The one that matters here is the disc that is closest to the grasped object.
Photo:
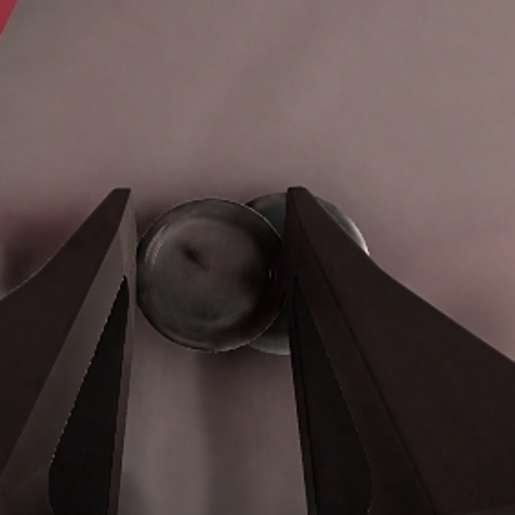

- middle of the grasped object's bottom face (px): [210, 275]
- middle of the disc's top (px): [287, 270]
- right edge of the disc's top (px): [370, 266]
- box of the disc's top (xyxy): [204, 191, 370, 352]
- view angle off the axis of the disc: 9 degrees
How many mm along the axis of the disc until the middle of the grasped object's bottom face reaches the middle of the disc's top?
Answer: Unclear from nearly end-on: about 0 to 12 mm. A look from the side would help.
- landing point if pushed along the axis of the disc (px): [212, 278]
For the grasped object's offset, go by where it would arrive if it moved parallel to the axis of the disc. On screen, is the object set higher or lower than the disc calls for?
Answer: lower
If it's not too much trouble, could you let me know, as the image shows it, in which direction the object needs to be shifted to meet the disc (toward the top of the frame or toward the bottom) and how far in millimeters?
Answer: Toward the top of the frame, 1 mm
